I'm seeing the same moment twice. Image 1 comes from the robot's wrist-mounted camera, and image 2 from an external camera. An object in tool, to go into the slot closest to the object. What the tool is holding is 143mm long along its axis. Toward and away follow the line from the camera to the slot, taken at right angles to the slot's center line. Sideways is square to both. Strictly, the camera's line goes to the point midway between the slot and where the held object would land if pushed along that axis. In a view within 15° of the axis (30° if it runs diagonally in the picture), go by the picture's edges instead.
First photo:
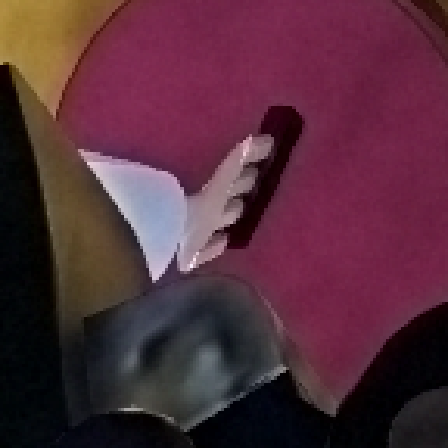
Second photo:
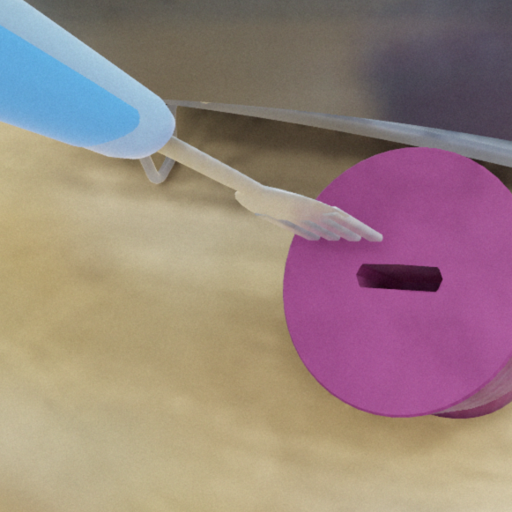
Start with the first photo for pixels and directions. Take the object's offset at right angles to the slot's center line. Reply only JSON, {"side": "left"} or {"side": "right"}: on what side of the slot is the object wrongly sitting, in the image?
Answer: {"side": "right"}
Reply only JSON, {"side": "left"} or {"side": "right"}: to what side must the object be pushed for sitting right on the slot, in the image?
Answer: {"side": "left"}
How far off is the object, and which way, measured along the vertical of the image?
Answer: 1.1 mm toward the bottom
